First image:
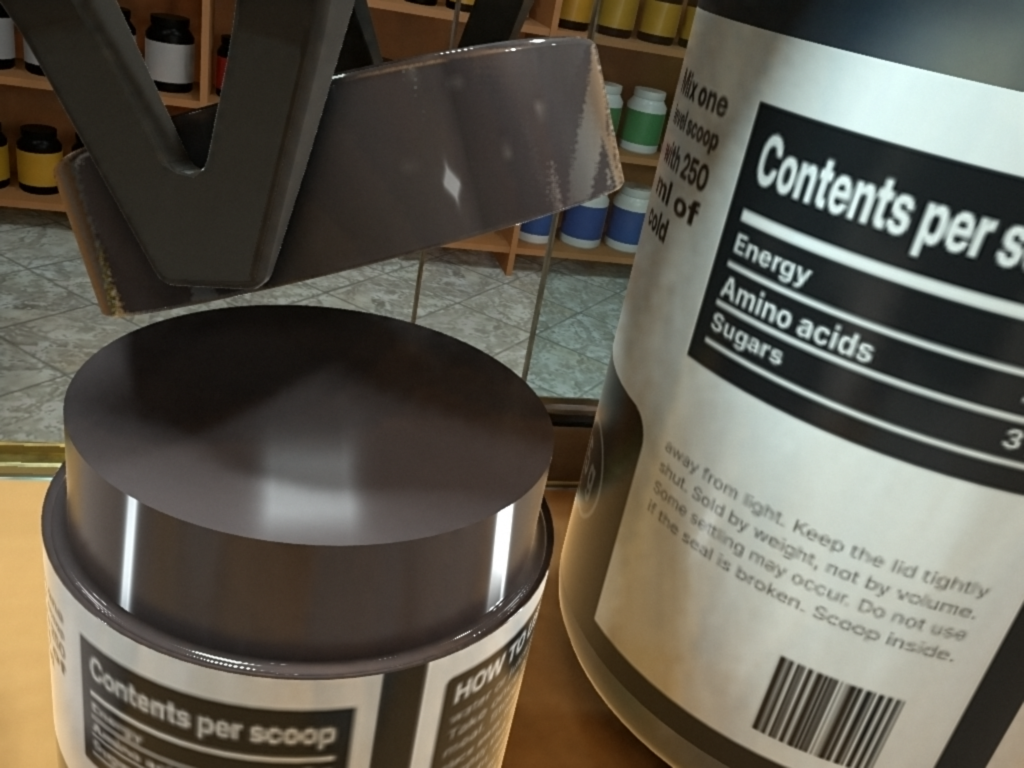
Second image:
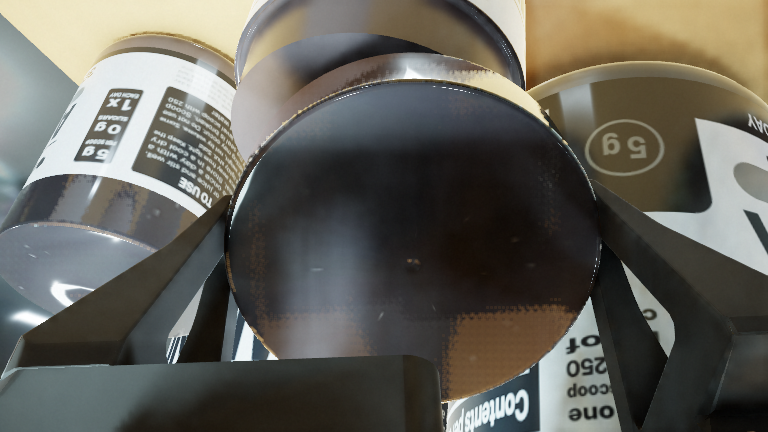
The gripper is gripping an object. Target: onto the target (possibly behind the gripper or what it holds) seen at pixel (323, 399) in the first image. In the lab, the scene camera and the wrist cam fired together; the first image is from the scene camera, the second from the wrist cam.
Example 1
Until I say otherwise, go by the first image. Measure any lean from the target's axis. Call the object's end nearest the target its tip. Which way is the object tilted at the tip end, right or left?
Right
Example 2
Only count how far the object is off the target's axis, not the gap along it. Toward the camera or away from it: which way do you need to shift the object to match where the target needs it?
Toward
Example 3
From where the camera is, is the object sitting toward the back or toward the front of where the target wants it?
back
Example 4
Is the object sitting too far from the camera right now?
Yes
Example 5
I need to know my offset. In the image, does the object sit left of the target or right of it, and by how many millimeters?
Right of it, 5 mm
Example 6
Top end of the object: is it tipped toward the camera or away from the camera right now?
away
